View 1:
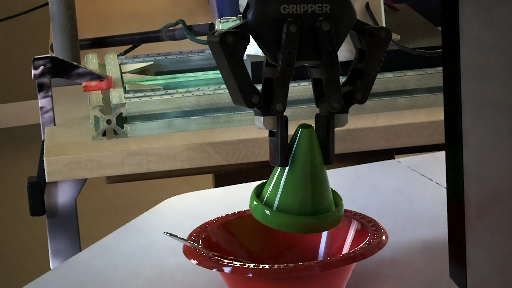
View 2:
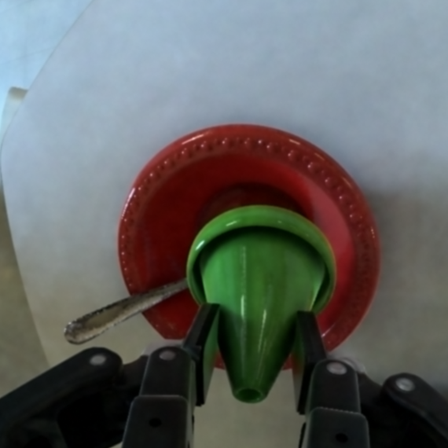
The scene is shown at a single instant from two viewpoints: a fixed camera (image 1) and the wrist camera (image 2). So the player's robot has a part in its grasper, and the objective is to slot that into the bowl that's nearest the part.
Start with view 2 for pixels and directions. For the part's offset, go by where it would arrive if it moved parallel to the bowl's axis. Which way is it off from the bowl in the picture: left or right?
Right

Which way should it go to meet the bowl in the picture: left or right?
Left

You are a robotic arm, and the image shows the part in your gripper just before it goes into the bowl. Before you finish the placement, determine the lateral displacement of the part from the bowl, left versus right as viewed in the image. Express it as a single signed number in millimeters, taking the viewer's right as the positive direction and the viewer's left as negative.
+10.3 mm

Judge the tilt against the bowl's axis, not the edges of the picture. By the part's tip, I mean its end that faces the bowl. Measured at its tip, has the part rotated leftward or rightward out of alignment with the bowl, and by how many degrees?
Leftward, 8.7°

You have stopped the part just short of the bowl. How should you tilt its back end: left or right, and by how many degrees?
Left, 8.7°

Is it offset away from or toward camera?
Toward

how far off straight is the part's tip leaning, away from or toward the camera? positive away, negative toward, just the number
-10.5°

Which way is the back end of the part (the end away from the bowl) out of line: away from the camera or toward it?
Away from the camera
